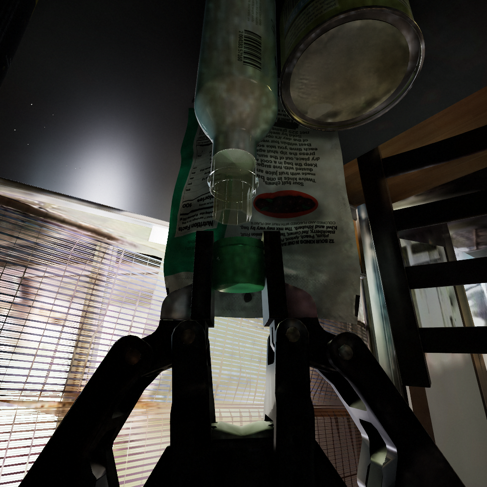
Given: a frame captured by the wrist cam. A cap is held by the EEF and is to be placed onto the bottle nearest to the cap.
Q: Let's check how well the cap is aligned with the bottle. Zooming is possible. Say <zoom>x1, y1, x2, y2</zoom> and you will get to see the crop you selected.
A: <zoom>180, 180, 340, 340</zoom>
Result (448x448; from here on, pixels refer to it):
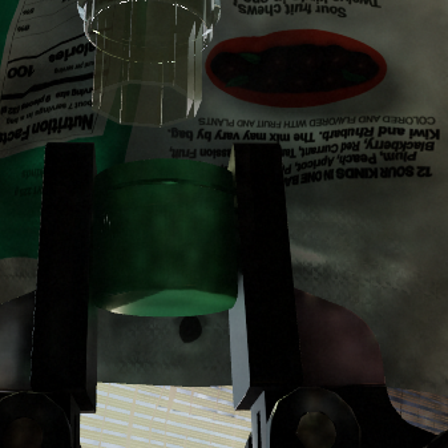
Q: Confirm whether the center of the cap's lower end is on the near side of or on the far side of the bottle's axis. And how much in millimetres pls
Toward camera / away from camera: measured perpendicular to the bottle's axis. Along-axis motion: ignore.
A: Near side, 5.2 mm
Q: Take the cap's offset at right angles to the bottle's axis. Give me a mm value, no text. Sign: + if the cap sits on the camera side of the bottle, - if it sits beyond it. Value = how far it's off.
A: 5.2
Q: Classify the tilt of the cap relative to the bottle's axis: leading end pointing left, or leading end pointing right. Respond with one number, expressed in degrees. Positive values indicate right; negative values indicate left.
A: -2
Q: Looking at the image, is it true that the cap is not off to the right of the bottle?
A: No
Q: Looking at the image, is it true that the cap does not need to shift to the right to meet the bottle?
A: Yes
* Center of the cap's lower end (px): (166, 185)
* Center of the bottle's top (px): (145, 105)
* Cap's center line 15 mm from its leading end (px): (166, 274)
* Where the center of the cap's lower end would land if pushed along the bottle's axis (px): (169, 93)
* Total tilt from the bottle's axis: 2 degrees
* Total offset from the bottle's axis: 6.6 mm
